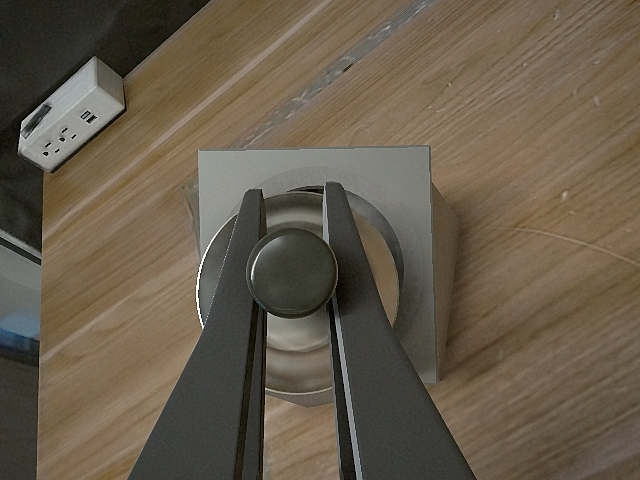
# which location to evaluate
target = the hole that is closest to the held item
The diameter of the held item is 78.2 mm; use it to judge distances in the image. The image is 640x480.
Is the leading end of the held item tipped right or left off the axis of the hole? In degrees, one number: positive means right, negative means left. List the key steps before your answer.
Leading end at [298, 290]
50 mm back along its center line: [296, 287]
If it were straight, that would be at [301, 304]
The difference has a component of 4.8 px left
At about 3.41 px/mm, that's 4.8 / 3.41 = 1.4 mm
Its tail end leans asin(1.4 / 50) = 2° that way, so its leading end points right
Answer: 2

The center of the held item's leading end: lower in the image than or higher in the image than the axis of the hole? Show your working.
Leading end at [298, 290], hole at [318, 271]
Gap along the axis ≈ 36.4 mm
Pushed straight in, it lands at [297, 284]
Its miss has a component of 13.0 px down in the image
Scale that way ≈ 2.18 px/mm
Offset = 13.0 / 2.18 = 6.0 mm
Answer: lower

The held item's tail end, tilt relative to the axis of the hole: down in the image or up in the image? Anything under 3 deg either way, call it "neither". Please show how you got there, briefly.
Leading end at [298, 290]
50 mm back along its center line: [296, 287]
If it were straight, that would be at [301, 304]
The difference has a component of 17.3 px up in the image
At about 3.42 px/mm, that's 17.3 / 3.42 = 5.1 mm
Its tail end leans asin(5.1 / 50) = 6° that way, so its leading end points down in the image
Answer: up
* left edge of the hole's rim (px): [232, 271]
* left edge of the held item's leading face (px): [197, 291]
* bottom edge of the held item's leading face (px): [298, 394]
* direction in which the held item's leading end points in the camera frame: [-0.03, 0.12, 0.99]
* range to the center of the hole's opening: 24.0 cm
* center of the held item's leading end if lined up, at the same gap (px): [323, 275]
